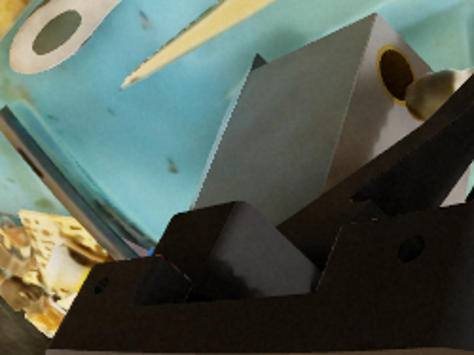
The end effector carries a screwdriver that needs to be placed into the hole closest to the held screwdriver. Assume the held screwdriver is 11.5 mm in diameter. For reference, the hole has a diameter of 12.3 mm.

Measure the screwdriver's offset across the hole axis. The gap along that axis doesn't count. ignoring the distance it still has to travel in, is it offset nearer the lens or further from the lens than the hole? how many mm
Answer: further from the lens, 2.4 mm
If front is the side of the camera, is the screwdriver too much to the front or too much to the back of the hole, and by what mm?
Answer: Too much to the back, 2.4 mm.
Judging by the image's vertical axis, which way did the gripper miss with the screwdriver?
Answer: Down
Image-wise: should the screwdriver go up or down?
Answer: Up
